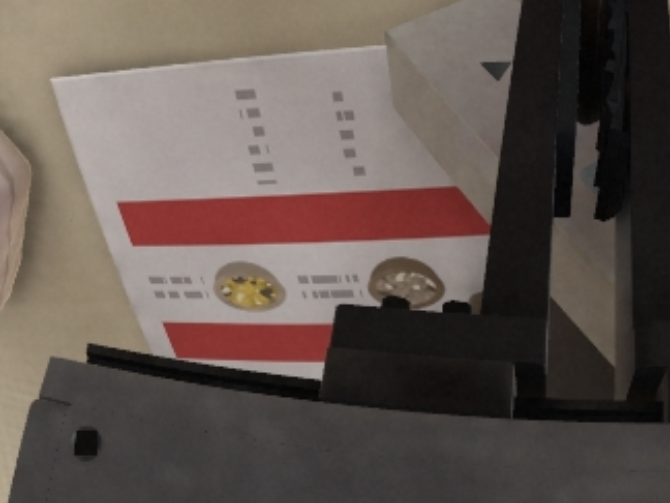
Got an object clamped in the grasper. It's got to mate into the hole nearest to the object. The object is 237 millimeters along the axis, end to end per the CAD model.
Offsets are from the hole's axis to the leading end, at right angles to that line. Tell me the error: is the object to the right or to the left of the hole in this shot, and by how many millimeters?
To the left, 5.4 millimeters
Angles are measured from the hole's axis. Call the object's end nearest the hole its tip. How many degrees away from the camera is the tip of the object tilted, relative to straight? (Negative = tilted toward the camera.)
-7°
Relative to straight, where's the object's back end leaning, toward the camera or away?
It's leaning away from the camera.
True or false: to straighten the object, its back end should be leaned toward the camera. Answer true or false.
true
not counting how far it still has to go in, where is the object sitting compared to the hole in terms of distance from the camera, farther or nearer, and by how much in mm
nearer, 3.5 mm
